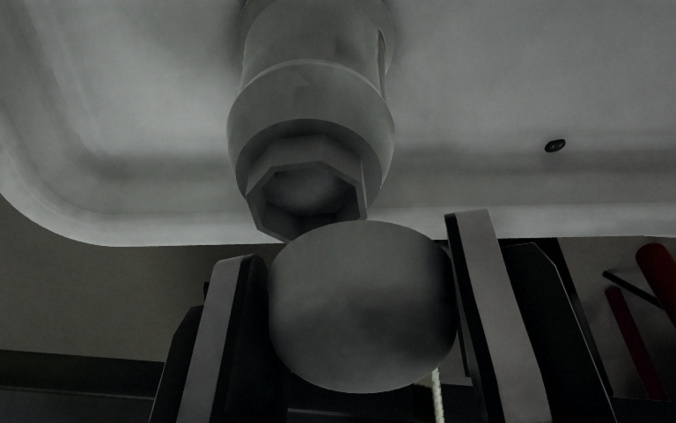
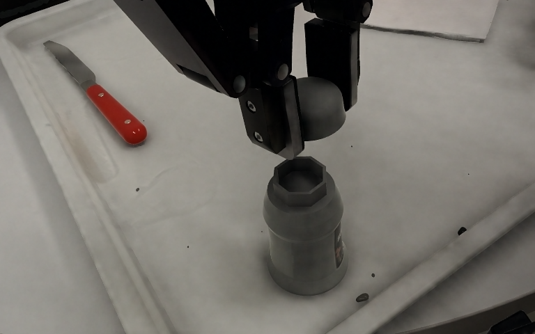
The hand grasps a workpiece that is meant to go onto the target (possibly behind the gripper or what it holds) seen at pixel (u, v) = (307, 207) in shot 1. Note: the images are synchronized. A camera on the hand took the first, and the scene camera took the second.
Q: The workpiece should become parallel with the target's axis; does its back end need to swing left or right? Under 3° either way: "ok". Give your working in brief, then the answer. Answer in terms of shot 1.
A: Leading end at (361, 288)
10 mm back along its center line: (362, 339)
If it were straight, that would be at (363, 341)
The difference has a component of 0.7 px left
At about 6.55 px/mm, that's 0.7 / 6.55 = 0.1 mm
Its back end leans asin(0.1 / 10) = 1° that way, so its leading end points right
=> ok

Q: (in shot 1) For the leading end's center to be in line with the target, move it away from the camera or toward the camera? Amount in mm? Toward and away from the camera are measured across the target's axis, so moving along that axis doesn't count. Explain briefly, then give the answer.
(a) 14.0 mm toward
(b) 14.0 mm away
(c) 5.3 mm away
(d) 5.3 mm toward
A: Shot 1: leading end at (361, 288), target at (307, 207)
Shot 2: leading end at (308, 117), target at (299, 174)
Let g be the gap along the axis, d the offset away from shot 1's camera, and s the offset to the right in shot 1
s ≈ 9.9 mm
In shot 1 it looks 12.9 mm out along the axis: 0.7 g + 0.71 d - 0.04 s = 12.9
In shot 2 it looks 23.8 mm out along the axis: 0.69 g - 0.62 d + 0.37 s = 23.8
Solving: g = 24.4 mm, d = -5.3 mm
=> c

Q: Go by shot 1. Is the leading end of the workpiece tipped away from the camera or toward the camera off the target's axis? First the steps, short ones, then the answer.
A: Leading end at (361, 288)
10 mm back along its center line: (362, 339)
If it were straight, that would be at (363, 341)
The difference has a component of 1.4 px toward the camera
At about 3.63 px/mm, that's 1.4 / 3.63 = 0.4 mm
Its back end leans asin(0.4 / 10) = 2° that way, so its leading end points away from the camera
=> Away

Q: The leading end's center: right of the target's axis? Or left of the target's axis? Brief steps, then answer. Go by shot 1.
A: Leading end at (361, 288), target at (307, 207)
Gap along the axis ≈ 24.4 mm
Pushed straight on, it lands at (357, 189)
Its miss has a component of 49.6 px right
Scale that way ≈ 5.02 px/mm
Offset = 49.6 / 5.02 = 9.9 mm
=> Right
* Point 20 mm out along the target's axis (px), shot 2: (296, 141)
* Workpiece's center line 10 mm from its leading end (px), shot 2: (306, 97)
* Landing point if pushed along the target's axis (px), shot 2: (311, 158)

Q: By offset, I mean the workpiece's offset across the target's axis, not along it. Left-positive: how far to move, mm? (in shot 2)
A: 5.6 mm

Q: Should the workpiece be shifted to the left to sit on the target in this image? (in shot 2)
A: Yes
